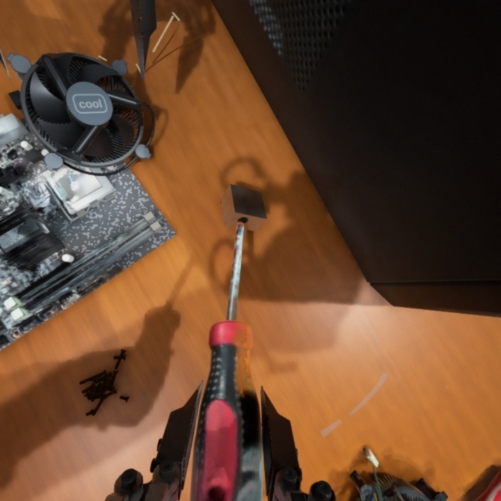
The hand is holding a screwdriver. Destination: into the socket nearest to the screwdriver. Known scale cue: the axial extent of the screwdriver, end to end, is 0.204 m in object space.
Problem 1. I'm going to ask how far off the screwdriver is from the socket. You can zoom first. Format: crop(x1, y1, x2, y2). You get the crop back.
crop(190, 170, 290, 270)
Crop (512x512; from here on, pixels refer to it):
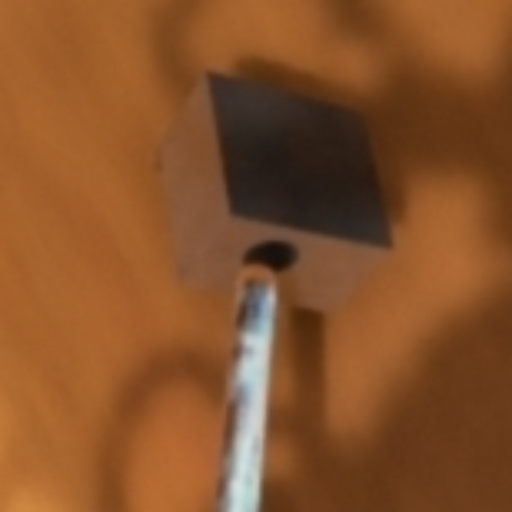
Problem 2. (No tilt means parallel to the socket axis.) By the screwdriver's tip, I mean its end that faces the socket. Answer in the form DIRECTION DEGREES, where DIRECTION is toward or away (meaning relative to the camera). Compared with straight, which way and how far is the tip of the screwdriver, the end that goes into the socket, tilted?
away 6
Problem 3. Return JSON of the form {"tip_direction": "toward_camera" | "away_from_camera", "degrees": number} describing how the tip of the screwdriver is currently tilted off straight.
{"tip_direction": "away_from_camera", "degrees": 6}
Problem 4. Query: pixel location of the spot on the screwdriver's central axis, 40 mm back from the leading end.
[250, 467]
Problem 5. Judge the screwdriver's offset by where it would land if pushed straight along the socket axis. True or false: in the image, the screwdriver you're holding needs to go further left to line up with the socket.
False
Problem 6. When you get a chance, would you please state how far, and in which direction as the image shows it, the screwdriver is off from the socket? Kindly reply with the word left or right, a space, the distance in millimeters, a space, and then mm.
left 2.9 mm
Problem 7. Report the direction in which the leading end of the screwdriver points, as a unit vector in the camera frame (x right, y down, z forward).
[0.01, -0.82, 0.57]
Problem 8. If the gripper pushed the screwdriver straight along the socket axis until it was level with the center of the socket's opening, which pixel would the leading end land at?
[249, 228]
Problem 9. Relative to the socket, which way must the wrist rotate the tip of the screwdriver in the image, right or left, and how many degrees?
Left, 9 degrees
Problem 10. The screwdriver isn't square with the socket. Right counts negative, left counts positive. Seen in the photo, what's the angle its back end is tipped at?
9°
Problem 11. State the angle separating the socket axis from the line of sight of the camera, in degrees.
54 deg
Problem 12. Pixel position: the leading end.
[257, 273]
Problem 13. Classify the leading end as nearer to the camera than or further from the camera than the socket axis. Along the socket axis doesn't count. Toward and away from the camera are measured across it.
Nearer
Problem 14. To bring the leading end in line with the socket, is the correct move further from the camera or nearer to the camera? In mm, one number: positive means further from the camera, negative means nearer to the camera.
+9.6
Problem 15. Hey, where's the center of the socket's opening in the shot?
[270, 257]
